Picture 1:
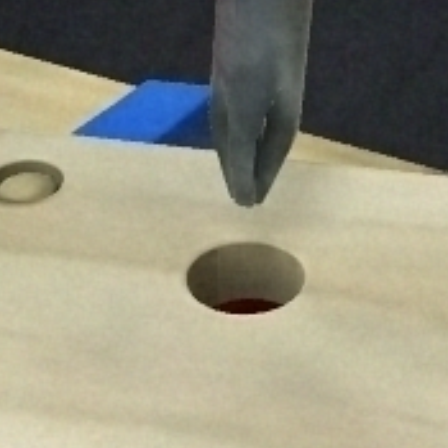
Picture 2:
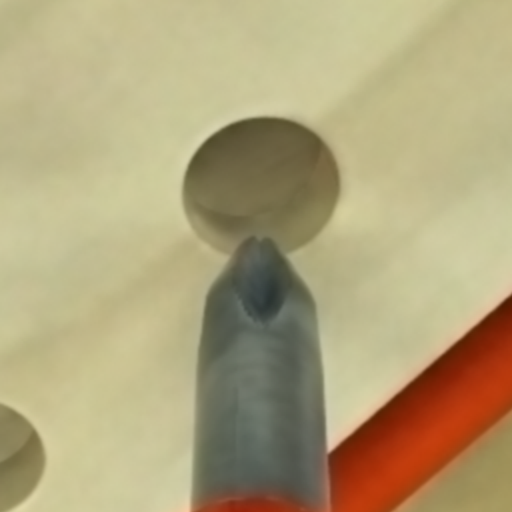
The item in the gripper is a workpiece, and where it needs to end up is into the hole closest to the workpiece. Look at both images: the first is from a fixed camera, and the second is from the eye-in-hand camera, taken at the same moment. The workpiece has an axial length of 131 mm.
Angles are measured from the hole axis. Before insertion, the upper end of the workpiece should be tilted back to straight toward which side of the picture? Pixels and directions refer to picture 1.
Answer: Left
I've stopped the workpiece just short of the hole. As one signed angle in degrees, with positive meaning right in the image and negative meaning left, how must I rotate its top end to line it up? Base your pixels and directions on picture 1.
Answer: -5°
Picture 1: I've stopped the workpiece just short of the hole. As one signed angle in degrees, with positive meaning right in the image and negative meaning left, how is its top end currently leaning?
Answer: 5°
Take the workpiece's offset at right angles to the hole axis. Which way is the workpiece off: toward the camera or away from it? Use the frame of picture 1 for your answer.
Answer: Toward the camera, 2.6 mm.
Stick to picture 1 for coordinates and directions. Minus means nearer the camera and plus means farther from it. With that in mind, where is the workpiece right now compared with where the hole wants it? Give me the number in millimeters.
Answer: -2.6 mm
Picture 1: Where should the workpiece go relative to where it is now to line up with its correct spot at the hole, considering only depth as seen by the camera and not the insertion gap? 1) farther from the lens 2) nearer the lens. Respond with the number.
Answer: 1
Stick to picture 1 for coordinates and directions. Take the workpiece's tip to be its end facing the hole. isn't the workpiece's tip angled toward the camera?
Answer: no
